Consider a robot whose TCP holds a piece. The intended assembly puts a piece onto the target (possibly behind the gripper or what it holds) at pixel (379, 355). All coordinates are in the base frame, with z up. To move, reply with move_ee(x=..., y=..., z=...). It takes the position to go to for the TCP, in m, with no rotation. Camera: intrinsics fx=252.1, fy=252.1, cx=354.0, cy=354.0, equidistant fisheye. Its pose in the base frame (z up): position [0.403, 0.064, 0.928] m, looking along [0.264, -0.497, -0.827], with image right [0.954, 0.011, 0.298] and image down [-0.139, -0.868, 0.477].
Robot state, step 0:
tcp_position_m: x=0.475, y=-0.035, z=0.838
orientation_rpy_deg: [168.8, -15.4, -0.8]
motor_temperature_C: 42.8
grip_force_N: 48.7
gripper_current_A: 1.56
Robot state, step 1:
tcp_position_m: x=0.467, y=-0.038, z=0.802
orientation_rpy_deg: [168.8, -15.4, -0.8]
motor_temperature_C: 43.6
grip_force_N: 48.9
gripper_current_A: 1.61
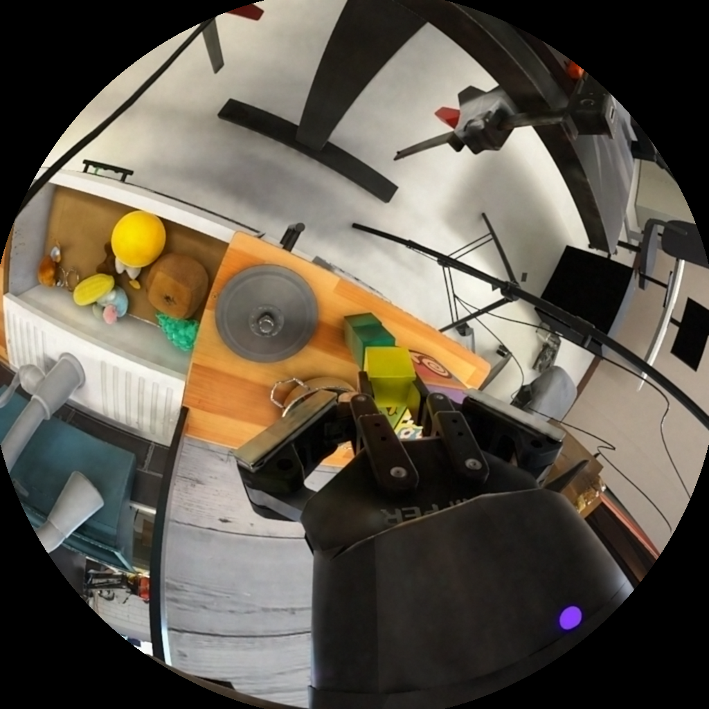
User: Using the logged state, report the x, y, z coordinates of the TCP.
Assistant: x=0.467, y=-0.038, z=0.802
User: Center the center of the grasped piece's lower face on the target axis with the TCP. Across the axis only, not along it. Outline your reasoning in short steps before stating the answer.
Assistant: Now at x=0.467, y=-0.038, z=0.802
Move by x=0.008, y=-0.011, z=0.000
x: 0.467 + 0.008 = 0.475
y: -0.038 - 0.011 = -0.049
z: 0.802 + 0.000 = 0.802
Answer: move_ee(x=0.475, y=-0.049, z=0.802)
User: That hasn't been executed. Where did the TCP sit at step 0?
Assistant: x=0.475, y=-0.035, z=0.838
